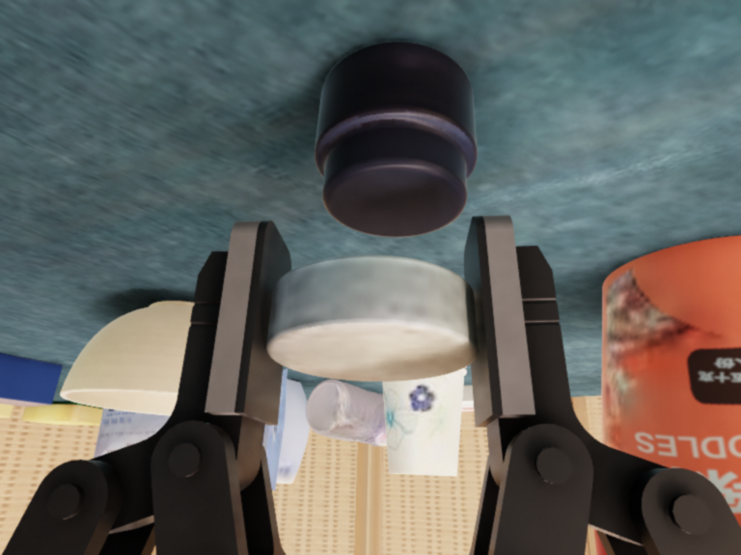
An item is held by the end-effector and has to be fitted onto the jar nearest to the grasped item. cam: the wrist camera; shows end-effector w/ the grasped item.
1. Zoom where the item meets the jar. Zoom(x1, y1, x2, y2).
zoom(150, 60, 570, 480)
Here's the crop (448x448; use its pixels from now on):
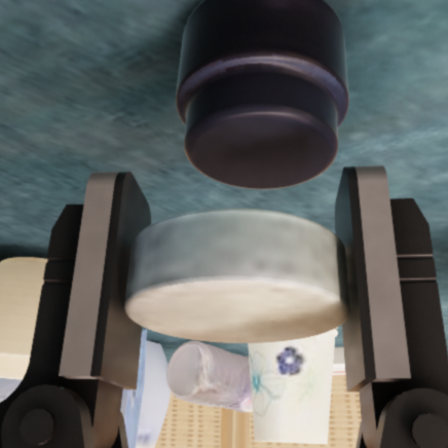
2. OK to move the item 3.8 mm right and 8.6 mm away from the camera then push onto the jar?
Not yet. Swing the item's back end 3° away from the camera, pivoting on its leading end. Then make that move, and slide it straight on.
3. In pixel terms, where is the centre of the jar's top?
[260, 157]
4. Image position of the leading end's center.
[238, 254]
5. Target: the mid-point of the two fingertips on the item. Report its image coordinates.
[238, 215]
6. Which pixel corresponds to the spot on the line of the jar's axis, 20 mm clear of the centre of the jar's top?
[257, 240]
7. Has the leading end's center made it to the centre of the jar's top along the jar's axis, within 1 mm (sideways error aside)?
No
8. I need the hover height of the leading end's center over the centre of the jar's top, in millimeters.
26.4 mm
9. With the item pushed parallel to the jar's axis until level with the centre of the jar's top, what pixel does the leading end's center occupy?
[243, 136]
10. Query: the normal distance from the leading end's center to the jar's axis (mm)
9.4 mm
